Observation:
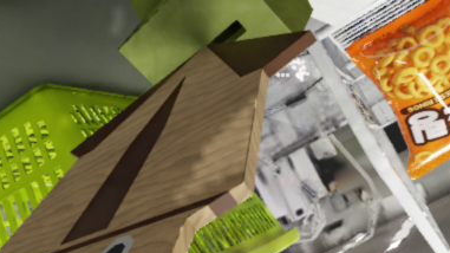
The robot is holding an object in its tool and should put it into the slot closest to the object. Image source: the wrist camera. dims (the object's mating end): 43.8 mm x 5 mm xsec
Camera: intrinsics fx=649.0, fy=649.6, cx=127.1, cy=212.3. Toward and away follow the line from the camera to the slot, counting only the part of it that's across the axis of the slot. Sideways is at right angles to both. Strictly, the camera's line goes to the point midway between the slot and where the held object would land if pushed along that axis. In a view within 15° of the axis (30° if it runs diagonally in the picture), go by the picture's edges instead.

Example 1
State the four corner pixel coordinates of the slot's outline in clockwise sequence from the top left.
[170, 76], [236, 19], [247, 30], [180, 86]

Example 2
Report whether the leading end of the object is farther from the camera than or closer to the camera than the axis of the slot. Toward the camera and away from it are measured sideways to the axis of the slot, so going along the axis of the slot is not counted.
Closer

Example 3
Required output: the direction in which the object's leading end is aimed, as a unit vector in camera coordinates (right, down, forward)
[0.39, -0.66, 0.64]

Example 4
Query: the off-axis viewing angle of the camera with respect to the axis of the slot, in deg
33.2°

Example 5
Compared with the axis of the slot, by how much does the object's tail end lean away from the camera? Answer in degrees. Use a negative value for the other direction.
1.6

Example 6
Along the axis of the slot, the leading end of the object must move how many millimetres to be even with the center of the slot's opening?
2.2 mm

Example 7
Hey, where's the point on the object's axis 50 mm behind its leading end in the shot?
[169, 111]

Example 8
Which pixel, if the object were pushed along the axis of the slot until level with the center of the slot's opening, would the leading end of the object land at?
[209, 47]

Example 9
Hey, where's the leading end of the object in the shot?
[208, 49]

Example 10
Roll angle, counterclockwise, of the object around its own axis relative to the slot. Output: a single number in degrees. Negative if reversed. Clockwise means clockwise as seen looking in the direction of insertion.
-9.8

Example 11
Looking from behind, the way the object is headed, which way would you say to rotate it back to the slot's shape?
Counterclockwise.

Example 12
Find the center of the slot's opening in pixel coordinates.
[206, 54]
